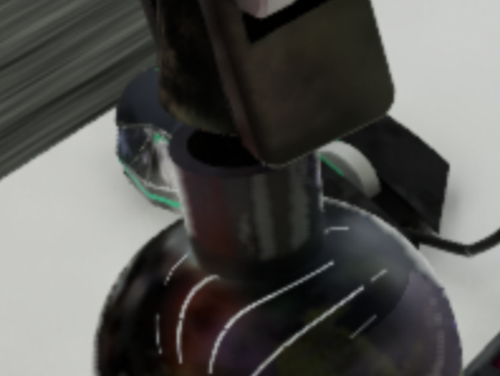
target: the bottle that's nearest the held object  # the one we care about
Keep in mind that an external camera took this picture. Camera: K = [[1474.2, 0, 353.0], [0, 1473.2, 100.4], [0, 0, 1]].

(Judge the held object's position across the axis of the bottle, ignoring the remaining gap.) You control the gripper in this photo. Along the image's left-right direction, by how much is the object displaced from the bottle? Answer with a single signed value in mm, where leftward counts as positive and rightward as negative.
-1.9 mm
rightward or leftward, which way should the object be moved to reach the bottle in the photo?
leftward
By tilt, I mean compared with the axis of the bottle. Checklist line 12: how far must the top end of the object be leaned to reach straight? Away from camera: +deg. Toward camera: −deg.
-4°
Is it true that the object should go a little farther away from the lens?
No
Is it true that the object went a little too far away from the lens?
Yes
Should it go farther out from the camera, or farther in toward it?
Farther in toward the camera, 1.8 mm.
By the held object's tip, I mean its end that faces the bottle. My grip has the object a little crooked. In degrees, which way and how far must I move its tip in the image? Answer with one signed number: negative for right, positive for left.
-8°
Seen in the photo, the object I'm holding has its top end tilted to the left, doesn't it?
No
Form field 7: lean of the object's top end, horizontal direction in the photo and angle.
Right, 8°
